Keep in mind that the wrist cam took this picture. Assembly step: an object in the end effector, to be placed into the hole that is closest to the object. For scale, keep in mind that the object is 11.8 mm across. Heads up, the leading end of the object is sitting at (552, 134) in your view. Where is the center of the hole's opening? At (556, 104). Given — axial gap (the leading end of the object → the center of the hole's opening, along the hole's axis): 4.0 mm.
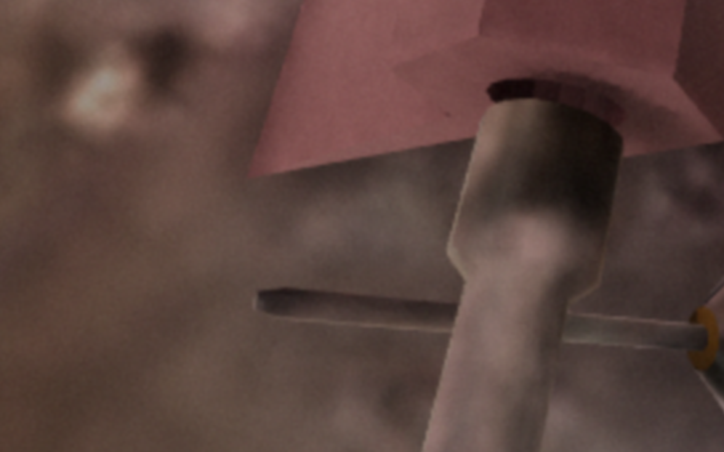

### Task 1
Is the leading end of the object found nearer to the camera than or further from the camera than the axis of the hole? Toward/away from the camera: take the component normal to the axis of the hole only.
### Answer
Nearer
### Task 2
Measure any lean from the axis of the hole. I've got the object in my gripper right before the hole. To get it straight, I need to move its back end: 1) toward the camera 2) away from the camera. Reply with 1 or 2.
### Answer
2
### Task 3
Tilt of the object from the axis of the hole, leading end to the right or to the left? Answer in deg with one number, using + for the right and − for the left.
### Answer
1
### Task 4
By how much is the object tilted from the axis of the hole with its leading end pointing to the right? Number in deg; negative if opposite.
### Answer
1
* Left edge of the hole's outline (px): (485, 90)
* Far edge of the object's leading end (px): (546, 162)
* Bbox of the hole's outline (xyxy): [485, 78, 627, 128]
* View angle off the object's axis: 66 degrees
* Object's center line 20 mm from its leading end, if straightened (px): (502, 393)
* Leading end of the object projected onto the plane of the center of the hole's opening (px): (561, 88)
